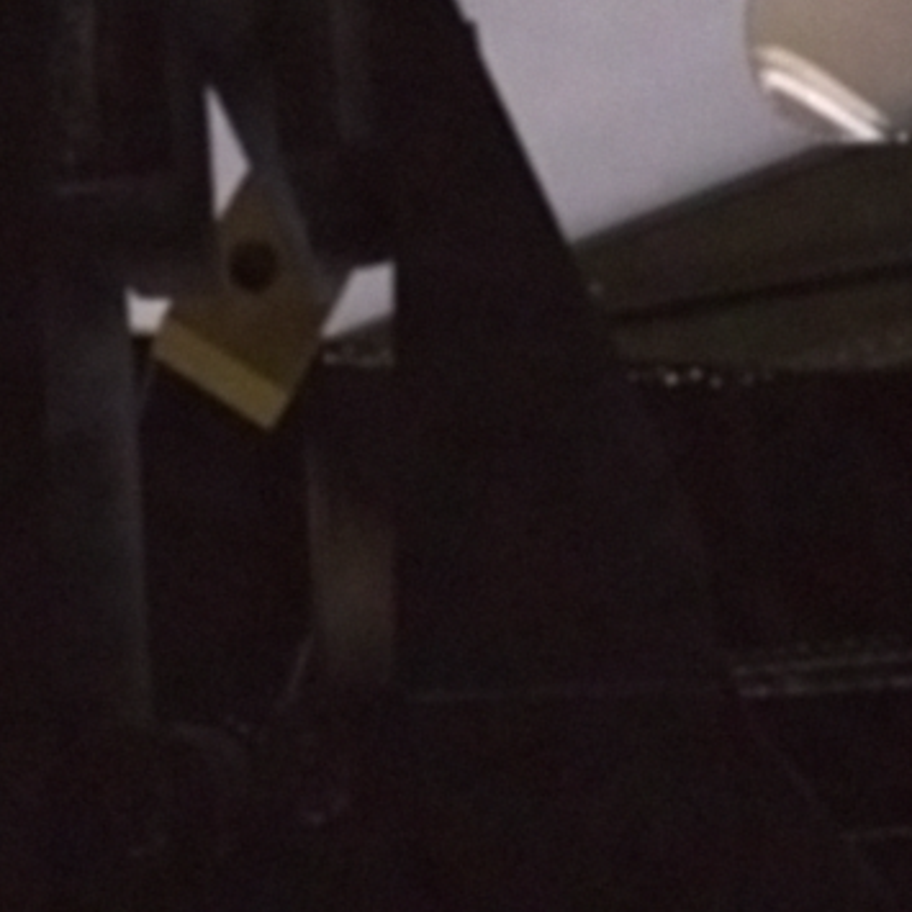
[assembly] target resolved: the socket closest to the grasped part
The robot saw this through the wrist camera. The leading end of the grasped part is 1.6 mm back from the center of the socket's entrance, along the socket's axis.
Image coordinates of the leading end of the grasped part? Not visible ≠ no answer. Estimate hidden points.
[323, 287]
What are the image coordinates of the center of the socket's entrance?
[253, 264]
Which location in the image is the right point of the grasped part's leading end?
[338, 288]
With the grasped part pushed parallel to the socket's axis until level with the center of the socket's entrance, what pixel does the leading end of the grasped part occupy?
[321, 291]
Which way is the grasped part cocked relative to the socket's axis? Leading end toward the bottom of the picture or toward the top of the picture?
up
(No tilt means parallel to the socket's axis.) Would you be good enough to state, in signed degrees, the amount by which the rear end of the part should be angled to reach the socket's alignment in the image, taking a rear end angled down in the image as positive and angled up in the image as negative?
-6°
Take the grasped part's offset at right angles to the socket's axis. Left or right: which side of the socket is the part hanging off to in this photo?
right
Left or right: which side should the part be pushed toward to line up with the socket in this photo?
left
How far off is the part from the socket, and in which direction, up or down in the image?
3 mm down
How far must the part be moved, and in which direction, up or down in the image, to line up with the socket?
3 mm up
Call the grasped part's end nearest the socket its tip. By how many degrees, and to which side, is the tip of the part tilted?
10° to the right
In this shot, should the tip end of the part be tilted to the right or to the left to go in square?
It should be tilted to the left.
